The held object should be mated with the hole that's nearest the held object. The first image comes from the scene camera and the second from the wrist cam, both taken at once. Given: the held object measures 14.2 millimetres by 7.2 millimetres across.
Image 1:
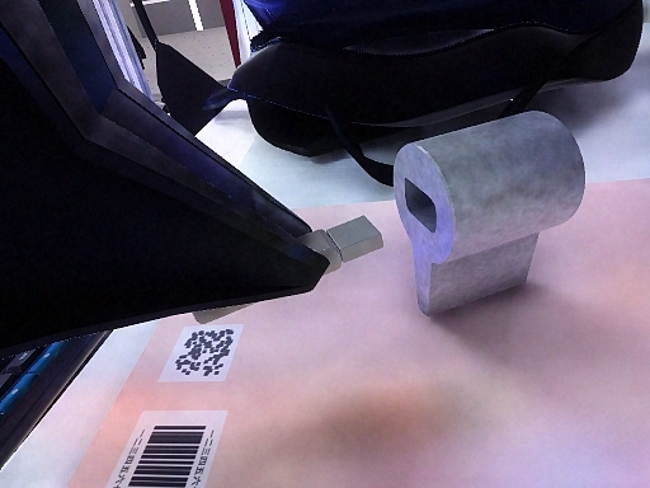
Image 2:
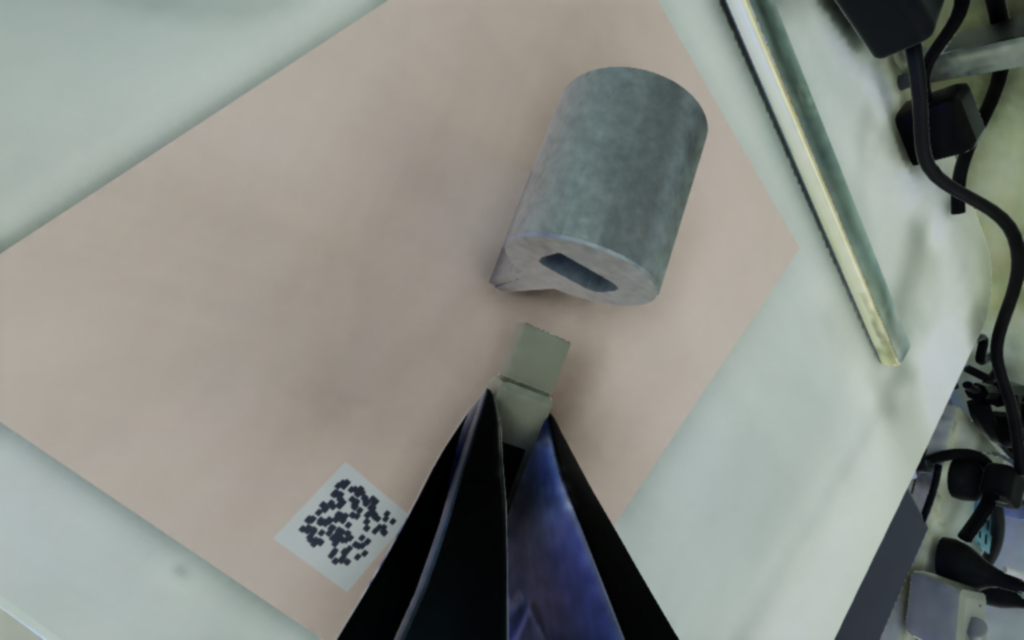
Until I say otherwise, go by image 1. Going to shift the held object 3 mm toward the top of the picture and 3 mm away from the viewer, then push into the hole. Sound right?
Not yet. That move goes the wrong way. Tilt the held object's tail end 5 degrees toward the top of the picture and 2 degrees toward the viewer, pivoting on its leading end. Twist it 2 degrees clockwise, as seen from its tail end. Shift the held object 3 mm toward the top of the picture and 3 mm toward the viewer. Then push it straight in.
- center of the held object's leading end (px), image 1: [374, 230]
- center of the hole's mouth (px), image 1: [419, 205]
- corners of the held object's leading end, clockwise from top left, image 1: [364, 214], [382, 233], [384, 247], [367, 227]
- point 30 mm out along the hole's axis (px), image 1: [315, 236]
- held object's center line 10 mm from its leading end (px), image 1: [340, 243]
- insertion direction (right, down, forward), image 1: [0.94, -0.29, 0.17]
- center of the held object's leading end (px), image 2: [544, 331]
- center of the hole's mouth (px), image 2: [578, 274]
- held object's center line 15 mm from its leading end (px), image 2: [519, 398]
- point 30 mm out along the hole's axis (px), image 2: [531, 410]
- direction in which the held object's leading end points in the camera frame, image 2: [0.36, -0.93, 0.10]
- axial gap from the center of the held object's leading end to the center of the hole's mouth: 13 mm
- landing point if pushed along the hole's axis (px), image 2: [564, 274]
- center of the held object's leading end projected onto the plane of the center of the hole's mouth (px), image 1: [418, 216]
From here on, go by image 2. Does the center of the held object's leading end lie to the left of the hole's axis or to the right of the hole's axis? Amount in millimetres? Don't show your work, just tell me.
3 mm left
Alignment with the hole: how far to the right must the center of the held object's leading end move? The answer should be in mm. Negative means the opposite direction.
3
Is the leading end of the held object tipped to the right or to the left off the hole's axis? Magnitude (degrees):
2 degrees right
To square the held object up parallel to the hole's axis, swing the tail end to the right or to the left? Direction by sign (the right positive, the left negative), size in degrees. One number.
2
